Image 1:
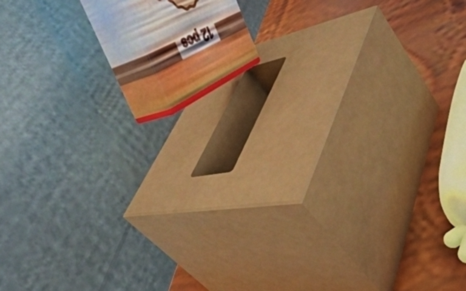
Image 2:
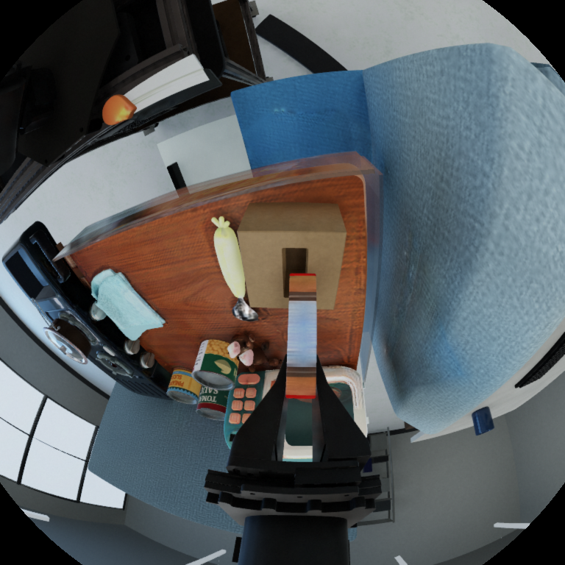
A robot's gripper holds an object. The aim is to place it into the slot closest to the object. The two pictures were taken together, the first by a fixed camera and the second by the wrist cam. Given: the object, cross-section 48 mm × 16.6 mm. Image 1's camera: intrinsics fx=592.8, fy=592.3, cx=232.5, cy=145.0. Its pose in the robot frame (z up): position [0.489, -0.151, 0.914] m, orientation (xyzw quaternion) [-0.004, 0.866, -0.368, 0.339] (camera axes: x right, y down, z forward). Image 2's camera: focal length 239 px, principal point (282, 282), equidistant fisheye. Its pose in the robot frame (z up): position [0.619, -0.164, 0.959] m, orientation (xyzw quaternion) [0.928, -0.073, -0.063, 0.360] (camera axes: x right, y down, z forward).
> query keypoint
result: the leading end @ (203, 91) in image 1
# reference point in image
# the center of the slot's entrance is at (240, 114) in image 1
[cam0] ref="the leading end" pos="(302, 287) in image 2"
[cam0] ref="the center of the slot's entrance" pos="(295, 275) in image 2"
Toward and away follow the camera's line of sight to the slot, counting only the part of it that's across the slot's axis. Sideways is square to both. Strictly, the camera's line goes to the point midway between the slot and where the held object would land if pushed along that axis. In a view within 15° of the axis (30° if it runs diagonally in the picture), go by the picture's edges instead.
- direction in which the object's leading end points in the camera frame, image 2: [0.04, -0.92, 0.38]
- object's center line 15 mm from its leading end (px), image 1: (184, 47)
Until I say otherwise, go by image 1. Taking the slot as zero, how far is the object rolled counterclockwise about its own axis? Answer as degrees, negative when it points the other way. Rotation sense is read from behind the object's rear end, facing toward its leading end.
1
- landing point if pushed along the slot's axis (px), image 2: (302, 275)
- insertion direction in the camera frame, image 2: [0.06, -0.68, 0.73]
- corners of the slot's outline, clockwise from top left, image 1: (246, 68), (287, 56), (232, 171), (189, 177)
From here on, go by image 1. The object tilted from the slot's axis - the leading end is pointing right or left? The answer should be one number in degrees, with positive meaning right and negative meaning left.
-18
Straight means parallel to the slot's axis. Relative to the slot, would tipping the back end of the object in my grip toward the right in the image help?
No
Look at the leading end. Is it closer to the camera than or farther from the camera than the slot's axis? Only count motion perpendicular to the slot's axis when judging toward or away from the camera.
farther
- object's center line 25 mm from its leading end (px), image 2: (302, 321)
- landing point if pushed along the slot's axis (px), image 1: (226, 118)
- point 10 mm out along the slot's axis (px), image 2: (294, 284)
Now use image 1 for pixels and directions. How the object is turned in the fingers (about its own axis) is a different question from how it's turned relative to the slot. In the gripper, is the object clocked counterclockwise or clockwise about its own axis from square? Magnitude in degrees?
1 degree counterclockwise
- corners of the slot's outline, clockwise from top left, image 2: (281, 247), (308, 248), (305, 298), (283, 297)
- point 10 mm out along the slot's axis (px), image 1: (221, 93)
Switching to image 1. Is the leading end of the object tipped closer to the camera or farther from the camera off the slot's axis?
closer
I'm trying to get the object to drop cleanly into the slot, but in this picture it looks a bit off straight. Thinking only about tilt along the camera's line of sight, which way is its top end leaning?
Away from the camera
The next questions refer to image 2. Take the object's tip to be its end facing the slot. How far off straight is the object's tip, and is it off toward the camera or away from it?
25°, toward the camera
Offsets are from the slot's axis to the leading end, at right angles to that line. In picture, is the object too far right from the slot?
Yes
